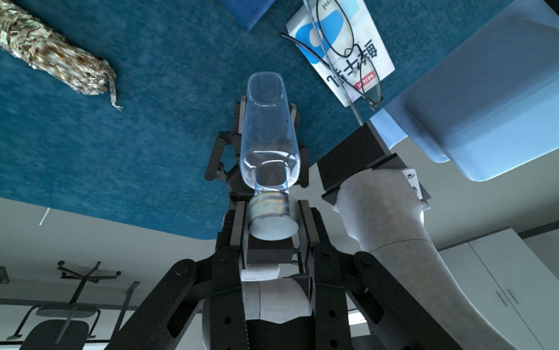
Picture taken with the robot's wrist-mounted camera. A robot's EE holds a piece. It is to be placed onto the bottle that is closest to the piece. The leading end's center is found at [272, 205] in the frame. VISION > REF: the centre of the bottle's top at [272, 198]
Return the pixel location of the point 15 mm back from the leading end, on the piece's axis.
[273, 225]
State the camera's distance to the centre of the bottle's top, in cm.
15.2 cm
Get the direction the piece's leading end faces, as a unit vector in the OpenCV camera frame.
[-0.07, -0.75, 0.65]
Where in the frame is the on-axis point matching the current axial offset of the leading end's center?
[272, 207]
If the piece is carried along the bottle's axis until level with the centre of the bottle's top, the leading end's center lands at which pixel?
[272, 195]
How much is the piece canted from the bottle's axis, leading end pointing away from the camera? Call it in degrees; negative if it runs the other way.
-1
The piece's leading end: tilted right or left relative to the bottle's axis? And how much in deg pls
0°
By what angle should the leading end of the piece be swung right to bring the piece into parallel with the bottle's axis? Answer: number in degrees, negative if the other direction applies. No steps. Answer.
0
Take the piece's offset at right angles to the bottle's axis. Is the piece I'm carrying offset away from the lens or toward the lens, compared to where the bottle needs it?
It's offset toward the lens.
